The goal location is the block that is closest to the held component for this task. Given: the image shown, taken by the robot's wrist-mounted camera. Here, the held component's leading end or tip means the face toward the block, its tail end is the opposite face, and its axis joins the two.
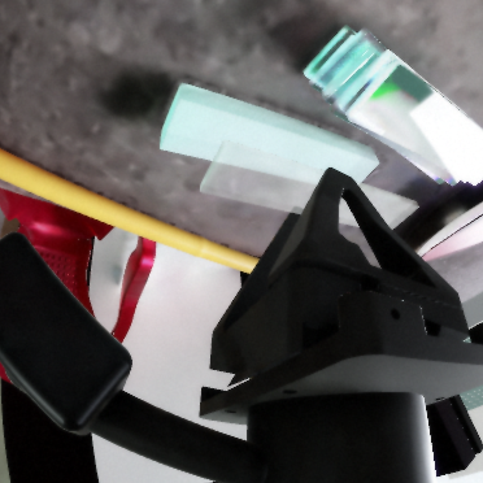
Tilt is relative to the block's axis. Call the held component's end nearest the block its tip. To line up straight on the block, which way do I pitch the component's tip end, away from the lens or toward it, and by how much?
Toward the lens, 2°
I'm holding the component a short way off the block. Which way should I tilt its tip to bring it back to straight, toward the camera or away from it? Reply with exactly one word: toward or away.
toward
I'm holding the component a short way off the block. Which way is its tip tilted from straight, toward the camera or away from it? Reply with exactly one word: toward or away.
away
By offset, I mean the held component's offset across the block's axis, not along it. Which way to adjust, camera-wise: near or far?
Near.
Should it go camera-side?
Yes.
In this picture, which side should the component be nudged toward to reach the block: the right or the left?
It should be nudged toward the left.
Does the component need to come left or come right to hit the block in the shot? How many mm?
Left, 14 mm
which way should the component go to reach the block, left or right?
left
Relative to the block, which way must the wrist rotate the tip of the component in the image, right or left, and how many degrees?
Left, 2 degrees
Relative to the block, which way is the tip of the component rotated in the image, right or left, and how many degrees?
Right, 2 degrees
